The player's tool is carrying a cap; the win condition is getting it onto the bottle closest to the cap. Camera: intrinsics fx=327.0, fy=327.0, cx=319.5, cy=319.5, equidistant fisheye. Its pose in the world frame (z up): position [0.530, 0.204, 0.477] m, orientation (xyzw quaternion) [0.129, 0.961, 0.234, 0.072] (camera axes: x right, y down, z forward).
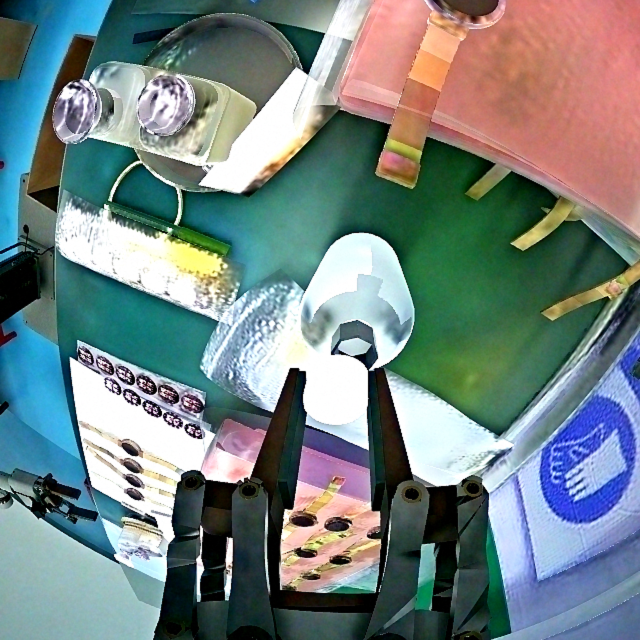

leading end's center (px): (338, 377)
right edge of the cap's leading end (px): (368, 377)

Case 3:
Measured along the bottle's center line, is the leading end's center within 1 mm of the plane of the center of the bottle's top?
no
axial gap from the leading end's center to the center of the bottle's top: 12.5 mm
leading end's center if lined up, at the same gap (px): (355, 370)
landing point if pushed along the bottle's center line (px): (339, 361)
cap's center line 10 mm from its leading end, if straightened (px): (337, 391)

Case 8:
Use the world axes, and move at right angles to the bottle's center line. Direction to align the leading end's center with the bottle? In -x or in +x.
-x

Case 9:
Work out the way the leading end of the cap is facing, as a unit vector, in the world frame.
[-0.03, -0.11, -0.99]

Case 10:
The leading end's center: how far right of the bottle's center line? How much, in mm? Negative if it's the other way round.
-7.6

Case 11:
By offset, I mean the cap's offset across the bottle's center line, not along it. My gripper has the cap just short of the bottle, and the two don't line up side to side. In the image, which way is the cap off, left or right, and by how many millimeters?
Left, 7.6 mm

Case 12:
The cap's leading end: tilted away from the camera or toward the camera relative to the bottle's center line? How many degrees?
7 degrees toward

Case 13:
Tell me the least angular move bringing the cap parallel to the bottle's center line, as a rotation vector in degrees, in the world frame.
[6, -2, 0]

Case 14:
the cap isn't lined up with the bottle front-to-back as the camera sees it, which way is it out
back, away from the camera

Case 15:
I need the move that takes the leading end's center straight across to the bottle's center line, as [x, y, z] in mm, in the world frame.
[-8.4, -2.0, 0.0]
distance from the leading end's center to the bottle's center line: 8.6 mm
